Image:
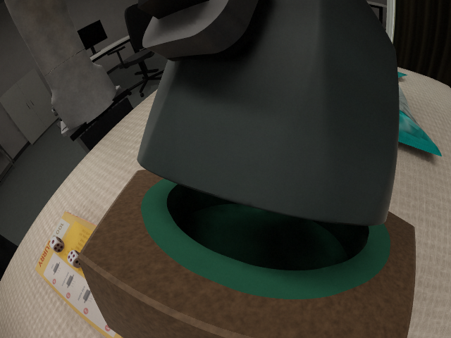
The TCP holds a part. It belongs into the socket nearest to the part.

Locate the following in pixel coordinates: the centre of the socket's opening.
(271, 200)
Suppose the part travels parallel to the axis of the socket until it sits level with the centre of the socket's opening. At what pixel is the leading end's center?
(257, 215)
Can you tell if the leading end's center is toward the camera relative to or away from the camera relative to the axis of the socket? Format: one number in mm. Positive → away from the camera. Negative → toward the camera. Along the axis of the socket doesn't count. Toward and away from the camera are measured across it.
-15
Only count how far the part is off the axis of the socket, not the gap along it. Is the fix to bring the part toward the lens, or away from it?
Away from the lens, 15 mm.
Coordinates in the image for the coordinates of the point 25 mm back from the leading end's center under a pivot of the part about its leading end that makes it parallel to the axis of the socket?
(274, 101)
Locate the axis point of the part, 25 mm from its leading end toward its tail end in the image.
(279, 106)
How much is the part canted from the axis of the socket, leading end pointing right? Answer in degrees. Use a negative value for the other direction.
-4
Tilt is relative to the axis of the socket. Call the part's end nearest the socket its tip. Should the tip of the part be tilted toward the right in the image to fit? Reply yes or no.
yes
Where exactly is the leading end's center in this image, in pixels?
(262, 183)
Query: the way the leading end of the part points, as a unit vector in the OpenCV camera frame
[-0.22, 0.97, 0.06]
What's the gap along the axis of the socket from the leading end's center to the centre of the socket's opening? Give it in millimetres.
11 mm
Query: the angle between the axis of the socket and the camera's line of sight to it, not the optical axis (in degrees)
68
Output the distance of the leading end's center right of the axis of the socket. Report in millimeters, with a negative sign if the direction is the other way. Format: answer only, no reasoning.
-4
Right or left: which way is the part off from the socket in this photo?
It's off to the left.
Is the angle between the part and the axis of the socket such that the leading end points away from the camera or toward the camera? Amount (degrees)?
13° toward
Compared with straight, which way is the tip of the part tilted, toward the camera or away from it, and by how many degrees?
Toward the camera, 13°
